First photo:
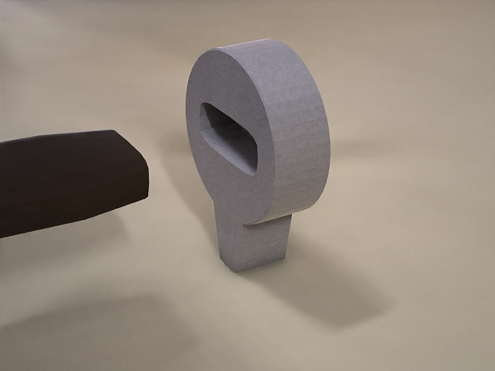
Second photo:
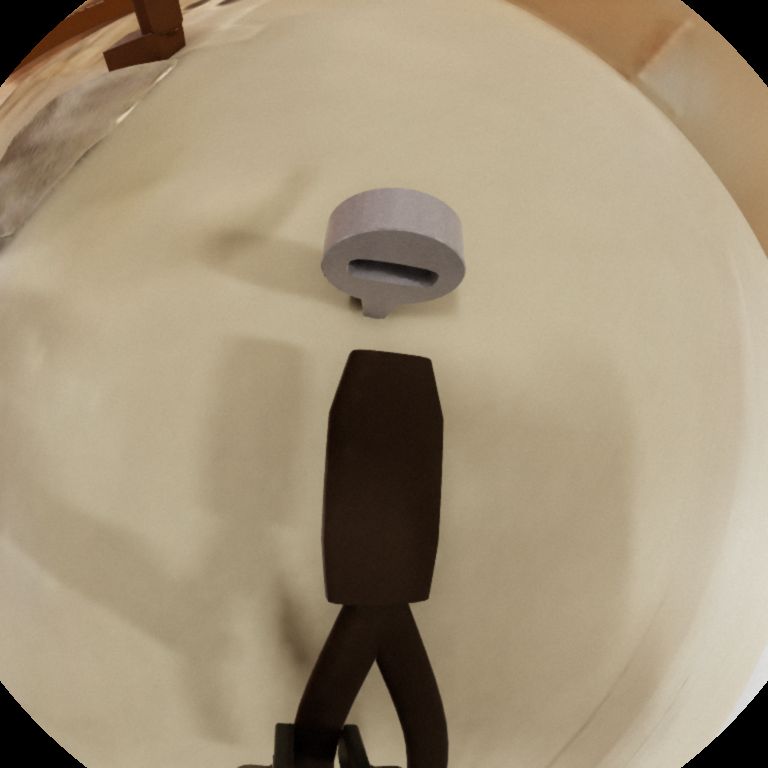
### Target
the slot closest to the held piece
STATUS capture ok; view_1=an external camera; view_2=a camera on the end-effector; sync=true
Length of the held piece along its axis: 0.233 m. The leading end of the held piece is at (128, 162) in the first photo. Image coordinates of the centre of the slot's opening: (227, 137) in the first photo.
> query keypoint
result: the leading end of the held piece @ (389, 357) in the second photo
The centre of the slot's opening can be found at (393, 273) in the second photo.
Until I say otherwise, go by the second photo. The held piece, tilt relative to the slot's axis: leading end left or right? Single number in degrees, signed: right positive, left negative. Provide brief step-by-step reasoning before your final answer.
Leading end at (389, 357)
50 mm back along its center line: (386, 507)
If it were straight, that would be at (381, 506)
The difference has a component of 4.5 px right
At about 3.1 px/mm, that's 4.5 / 3.1 = 1.5 mm
Its tail end leans asin(1.5 / 50) = 2° that way, so its leading end points left
Final answer: -2

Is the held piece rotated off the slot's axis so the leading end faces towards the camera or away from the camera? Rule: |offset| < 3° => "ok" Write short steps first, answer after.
If it were straight, the held piece would be seen about 73° from end-on
It's seen about 72° from end-on
Its tail end leans 73 - 72 = 1° towards the camera, so its leading end points away from the camera
Final answer: ok

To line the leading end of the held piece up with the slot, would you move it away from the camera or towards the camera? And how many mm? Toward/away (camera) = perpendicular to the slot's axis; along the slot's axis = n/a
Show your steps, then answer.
The second photo: leading end at (389, 357), slot at (393, 273)
The first photo: leading end at (128, 162), slot at (227, 137)
Let g be the gap along the axis, d the offset away from the second photo's camera, and s the offset to the right in the second photo
s ≈ 0.1 mm
In the second photo it looks 28.5 mm out along the axis: 0.86 g + 0.52 d = 28.5
In the first photo it looks 0.6 mm across the axis (down is positive): 0.96 d + 0.28 s = 0.6
Solving: g = 32.8 mm, d = 0.6 mm
Final answer: Towards, 0.6 mm

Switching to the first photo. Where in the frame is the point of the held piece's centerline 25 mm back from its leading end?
(47, 180)

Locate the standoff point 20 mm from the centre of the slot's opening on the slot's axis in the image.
(168, 151)

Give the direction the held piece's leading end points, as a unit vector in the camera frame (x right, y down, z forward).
[0.84, -0.20, 0.50]

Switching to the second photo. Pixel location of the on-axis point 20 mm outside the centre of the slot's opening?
(390, 322)

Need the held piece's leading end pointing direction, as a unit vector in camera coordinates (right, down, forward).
[0.02, -0.97, 0.24]

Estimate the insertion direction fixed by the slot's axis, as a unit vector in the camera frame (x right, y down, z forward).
[0.05, -0.98, 0.21]

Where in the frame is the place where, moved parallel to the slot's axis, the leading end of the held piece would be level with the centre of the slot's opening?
(393, 274)

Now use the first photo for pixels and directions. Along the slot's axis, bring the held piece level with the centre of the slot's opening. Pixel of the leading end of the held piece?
(227, 139)
